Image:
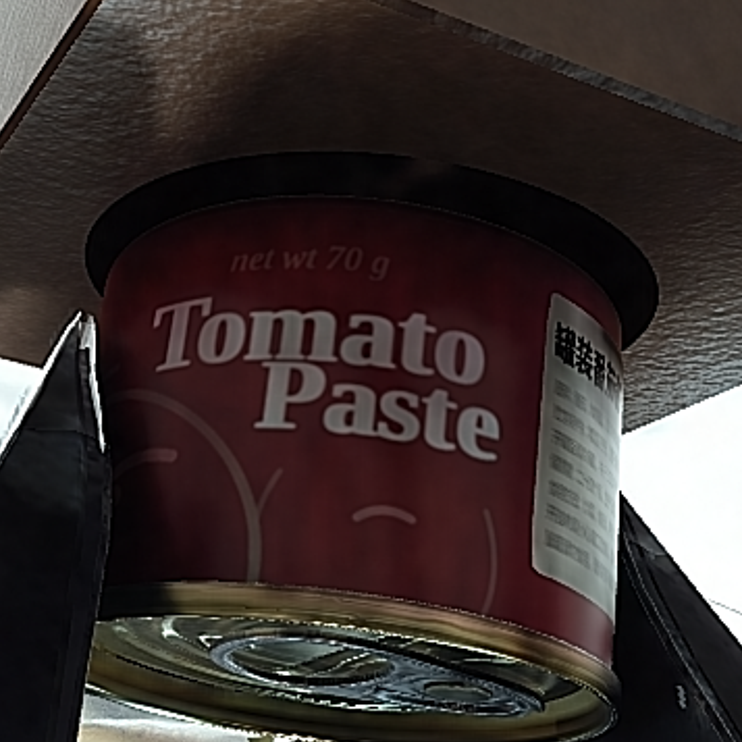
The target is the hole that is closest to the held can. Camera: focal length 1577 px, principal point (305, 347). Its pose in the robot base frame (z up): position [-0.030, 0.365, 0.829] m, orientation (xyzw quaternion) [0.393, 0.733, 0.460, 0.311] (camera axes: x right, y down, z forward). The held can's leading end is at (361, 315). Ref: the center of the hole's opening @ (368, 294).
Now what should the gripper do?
Move the held can 3.5 mm toward the camera. Then slide it straight in.
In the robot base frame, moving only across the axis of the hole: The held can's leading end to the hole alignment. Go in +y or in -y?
-y
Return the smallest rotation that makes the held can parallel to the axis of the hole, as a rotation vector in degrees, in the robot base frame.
[-1, 0, 0]
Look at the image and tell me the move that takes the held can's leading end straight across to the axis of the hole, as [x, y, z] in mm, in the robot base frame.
[-3.3, -1.3, 0.0]
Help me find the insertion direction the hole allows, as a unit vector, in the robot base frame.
[0.00, 0.00, -1.00]
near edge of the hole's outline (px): (381, 153)
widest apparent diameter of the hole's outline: 575 px
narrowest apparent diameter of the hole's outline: 242 px
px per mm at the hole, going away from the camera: 4.2
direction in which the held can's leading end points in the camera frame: [0.11, -0.91, 0.40]
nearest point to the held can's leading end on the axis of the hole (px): (367, 302)
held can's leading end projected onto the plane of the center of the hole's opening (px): (362, 308)
